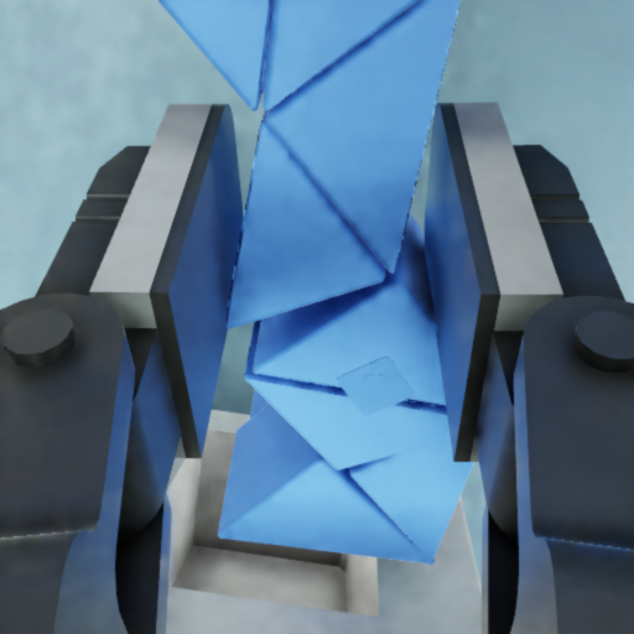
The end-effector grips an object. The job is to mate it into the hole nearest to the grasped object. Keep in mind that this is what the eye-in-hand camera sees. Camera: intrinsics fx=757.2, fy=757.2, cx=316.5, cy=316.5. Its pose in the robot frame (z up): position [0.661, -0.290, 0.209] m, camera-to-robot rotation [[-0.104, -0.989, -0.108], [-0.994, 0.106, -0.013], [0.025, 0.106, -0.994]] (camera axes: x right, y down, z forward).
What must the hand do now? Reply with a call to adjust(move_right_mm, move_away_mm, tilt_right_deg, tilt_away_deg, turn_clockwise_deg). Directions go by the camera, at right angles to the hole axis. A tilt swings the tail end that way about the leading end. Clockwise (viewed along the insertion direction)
adjust(-10.2, 4.5, 0, 16, 2)

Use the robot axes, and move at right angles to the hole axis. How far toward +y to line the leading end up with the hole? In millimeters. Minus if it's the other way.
9

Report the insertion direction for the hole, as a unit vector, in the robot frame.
[-0.94, 0.23, -0.25]

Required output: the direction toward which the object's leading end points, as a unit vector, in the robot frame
[-0.84, 0.18, -0.50]

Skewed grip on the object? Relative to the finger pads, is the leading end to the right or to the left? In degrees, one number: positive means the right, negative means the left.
-7
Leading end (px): (336, 447)
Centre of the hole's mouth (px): (270, 506)
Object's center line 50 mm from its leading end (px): (380, 193)
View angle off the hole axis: 55 degrees
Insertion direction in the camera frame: [-0.14, 0.93, 0.35]
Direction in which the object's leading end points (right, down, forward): [-0.11, 0.80, 0.59]
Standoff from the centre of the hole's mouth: 17 mm
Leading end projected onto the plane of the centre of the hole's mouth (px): (322, 529)
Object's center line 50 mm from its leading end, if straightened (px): (384, 165)
